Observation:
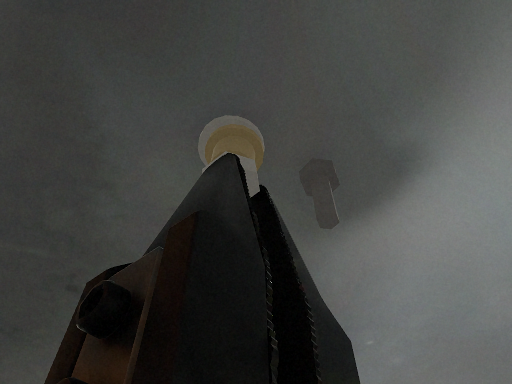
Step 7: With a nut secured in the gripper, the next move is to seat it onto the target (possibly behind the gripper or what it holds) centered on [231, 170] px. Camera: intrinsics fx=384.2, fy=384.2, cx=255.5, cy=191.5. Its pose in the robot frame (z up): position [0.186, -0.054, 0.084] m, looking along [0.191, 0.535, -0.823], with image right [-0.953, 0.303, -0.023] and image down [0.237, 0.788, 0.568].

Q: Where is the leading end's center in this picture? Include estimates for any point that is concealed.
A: (231, 177)

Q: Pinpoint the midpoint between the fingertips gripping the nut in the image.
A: (237, 170)

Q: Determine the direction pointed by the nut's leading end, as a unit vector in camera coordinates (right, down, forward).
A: [-0.08, -0.57, 0.82]

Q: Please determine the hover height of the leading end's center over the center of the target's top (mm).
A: 2 mm

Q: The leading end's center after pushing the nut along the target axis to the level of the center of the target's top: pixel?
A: (232, 171)

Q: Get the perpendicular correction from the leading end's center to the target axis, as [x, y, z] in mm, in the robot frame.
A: [-0.1, -0.4, 0.0]

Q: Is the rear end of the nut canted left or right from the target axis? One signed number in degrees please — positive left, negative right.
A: -5.7

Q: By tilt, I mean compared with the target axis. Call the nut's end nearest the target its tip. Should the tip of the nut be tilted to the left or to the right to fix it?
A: The tip should be tilted to the right.

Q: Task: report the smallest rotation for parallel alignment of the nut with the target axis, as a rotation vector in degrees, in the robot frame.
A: [2, 5, 0]
